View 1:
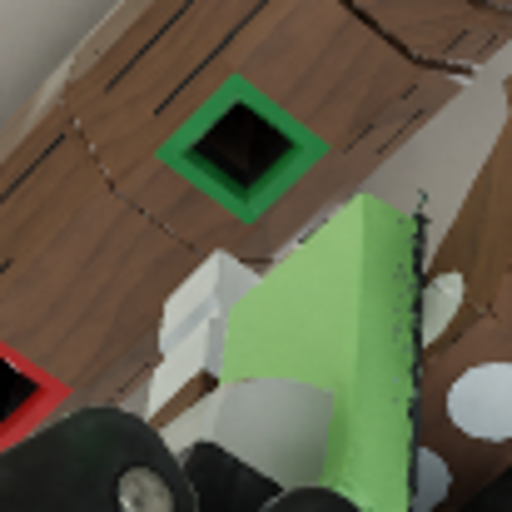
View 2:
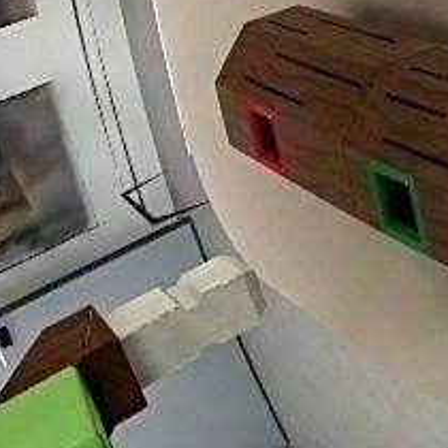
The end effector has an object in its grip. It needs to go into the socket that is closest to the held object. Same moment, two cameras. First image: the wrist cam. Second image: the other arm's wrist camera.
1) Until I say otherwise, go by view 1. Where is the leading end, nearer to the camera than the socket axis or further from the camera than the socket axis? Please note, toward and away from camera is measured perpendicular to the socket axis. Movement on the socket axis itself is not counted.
nearer
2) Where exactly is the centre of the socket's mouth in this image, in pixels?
[242, 150]
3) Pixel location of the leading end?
[226, 285]
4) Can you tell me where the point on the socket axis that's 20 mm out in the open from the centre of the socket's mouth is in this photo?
[234, 216]
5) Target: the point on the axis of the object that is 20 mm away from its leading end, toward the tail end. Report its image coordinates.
[215, 372]
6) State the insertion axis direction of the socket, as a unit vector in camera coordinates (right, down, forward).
[0.03, -0.50, 0.87]
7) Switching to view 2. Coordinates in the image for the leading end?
[252, 281]
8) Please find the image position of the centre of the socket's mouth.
[396, 206]
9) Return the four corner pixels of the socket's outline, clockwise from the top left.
[373, 171], [407, 187], [419, 241], [386, 224]
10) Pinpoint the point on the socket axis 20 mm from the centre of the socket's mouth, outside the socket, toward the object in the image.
[327, 242]
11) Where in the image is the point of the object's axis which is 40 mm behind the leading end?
[94, 367]
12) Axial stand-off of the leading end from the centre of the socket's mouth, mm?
41.1 mm
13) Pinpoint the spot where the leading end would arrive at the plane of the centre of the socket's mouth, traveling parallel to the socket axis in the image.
[399, 204]
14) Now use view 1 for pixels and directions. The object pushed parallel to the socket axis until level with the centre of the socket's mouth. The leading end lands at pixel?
[244, 140]
